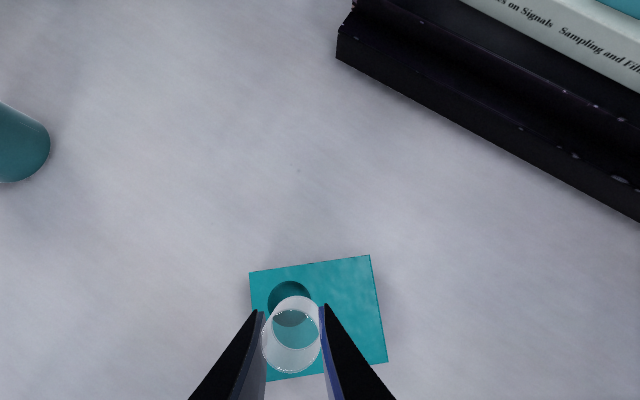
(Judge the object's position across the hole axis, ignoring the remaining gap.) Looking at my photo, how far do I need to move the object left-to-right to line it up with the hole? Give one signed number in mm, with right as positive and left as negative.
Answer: -5.6 mm
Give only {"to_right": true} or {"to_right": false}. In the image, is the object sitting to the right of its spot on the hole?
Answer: {"to_right": true}
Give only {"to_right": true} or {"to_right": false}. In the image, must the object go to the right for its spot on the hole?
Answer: {"to_right": false}
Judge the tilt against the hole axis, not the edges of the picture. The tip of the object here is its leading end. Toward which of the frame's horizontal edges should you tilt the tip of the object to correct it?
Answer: Toward the bottom edge
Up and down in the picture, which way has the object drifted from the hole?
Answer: Down
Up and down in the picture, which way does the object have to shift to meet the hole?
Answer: Up
